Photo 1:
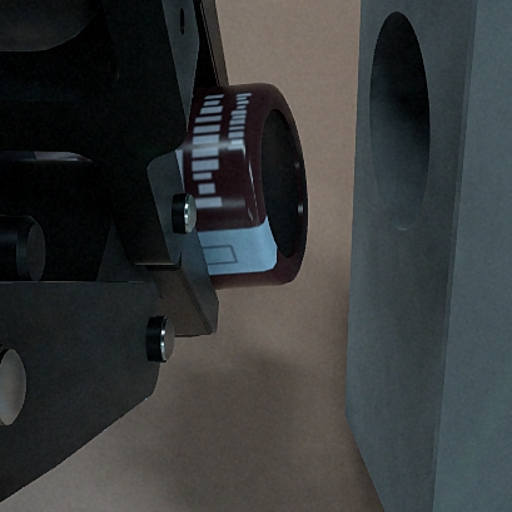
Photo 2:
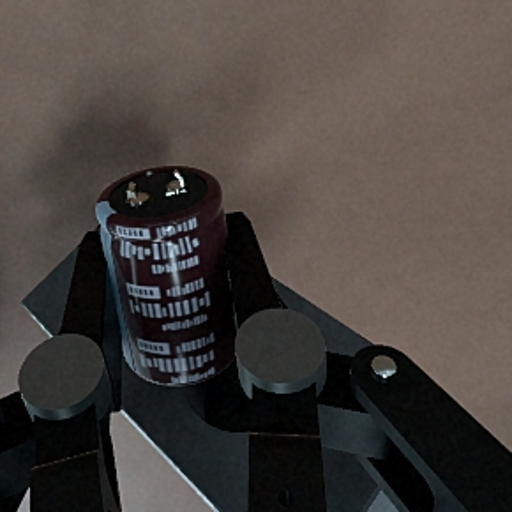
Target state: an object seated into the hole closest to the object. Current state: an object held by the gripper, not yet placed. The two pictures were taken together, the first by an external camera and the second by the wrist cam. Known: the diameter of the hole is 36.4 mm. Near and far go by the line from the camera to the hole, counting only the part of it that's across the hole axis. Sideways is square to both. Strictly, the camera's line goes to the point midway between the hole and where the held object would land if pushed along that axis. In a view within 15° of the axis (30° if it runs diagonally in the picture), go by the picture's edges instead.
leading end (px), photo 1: (284, 183)
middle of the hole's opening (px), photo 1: (396, 122)
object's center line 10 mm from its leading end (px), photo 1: (223, 188)
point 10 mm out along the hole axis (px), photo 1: (338, 124)
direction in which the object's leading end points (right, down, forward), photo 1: [0.99, -0.07, -0.12]
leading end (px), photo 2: (182, 344)
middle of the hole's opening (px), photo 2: (240, 365)
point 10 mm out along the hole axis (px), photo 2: (232, 349)
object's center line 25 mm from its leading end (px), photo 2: (169, 265)
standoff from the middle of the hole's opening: 0.021 m
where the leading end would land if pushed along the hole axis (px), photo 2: (202, 377)
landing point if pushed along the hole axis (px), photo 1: (410, 178)

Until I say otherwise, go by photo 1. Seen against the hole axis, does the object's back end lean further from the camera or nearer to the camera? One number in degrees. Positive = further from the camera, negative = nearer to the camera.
25

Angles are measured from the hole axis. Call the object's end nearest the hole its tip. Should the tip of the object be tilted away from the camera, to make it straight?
Yes

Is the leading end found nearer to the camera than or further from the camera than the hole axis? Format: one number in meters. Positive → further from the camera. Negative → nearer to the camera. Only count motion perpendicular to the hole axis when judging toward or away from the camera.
-0.007

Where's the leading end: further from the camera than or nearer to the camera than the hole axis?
nearer

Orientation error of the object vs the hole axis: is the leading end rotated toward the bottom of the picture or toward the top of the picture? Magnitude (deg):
3° up

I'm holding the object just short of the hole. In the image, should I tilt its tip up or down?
Down
